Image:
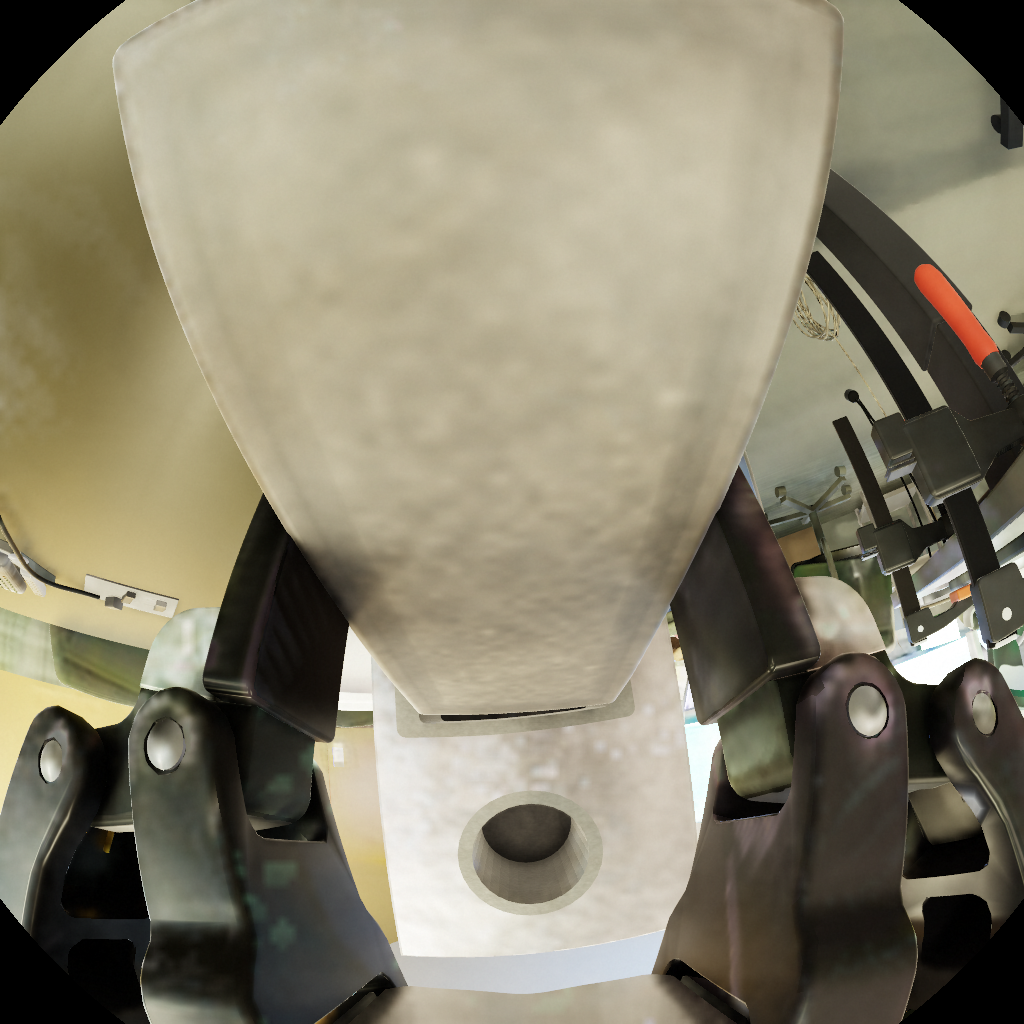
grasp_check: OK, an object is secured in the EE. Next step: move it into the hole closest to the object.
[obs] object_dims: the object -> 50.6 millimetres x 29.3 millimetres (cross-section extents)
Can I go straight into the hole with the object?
No. Tilt the object's rear end 15° toward the bottom of the picture, pivoting on its leading end. Roll it 2° counterclockwise, as seen from its rear end. Move the object 0.7 mm left. Then slide it straight in.
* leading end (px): (513, 660)
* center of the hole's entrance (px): (510, 663)
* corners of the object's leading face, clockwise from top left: (421, 616), (598, 605), (615, 704), (417, 717)
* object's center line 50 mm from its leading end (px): (505, 548)
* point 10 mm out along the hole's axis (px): (510, 659)
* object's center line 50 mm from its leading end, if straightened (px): (514, 623)
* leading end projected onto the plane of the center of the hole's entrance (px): (513, 663)
